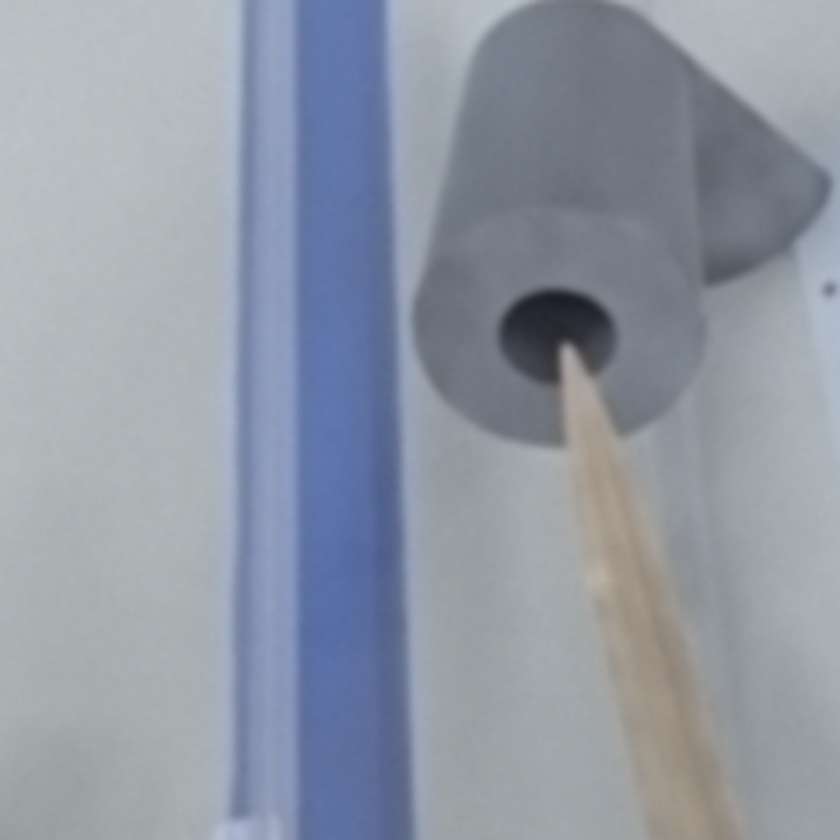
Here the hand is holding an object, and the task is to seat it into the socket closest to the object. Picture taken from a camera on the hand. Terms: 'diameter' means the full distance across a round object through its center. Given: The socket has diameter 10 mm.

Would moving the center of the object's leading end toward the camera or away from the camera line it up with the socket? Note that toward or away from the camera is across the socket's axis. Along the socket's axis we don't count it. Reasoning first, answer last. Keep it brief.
Leading end at [565, 343], socket at [557, 337]
Gap along the axis ≈ 7.1 mm
Pushed straight in, it lands at [569, 292]
Its miss has a component of 46.6 px toward the camera
Scale that way ≈ 9.98 px/mm
Offset = 46.6 / 9.98 = 4.7 mm
Final answer: Away

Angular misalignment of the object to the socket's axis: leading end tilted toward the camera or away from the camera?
Toward

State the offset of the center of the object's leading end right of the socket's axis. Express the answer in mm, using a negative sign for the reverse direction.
+0.7
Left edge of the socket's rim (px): [497, 333]
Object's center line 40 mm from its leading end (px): [687, 803]
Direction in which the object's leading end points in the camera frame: [-0.17, -0.63, 0.76]
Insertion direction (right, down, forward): [0.03, -0.58, 0.81]
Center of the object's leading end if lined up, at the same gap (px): [554, 390]
